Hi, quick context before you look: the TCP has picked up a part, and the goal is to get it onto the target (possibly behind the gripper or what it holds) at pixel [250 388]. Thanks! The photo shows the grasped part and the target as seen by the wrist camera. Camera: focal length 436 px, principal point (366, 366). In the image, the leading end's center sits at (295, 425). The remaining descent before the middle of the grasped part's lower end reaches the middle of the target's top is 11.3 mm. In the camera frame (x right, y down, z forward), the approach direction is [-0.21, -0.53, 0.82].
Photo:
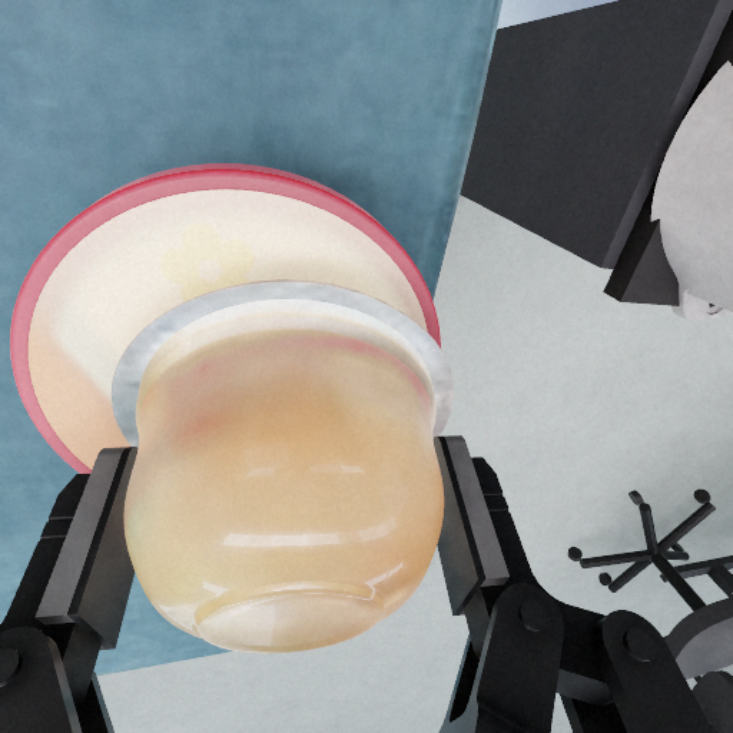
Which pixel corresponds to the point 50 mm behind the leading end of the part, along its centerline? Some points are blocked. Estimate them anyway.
(295, 614)

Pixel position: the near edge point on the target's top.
(231, 168)

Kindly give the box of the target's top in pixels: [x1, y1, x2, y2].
[7, 169, 442, 522]

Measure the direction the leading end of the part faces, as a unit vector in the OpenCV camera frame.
[-0.11, -0.68, 0.73]

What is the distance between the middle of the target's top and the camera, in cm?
13.4 cm

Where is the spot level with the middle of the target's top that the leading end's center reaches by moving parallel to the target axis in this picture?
(292, 402)

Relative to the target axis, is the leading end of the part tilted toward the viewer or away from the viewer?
toward

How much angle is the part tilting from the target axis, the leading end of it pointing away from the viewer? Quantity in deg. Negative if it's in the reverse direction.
-11

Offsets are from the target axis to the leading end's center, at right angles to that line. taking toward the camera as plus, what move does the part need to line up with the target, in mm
+6.3 mm

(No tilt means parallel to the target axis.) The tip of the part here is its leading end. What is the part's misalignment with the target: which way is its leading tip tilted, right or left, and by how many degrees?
Right, 5 degrees

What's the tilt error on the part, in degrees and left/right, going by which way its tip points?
5° right
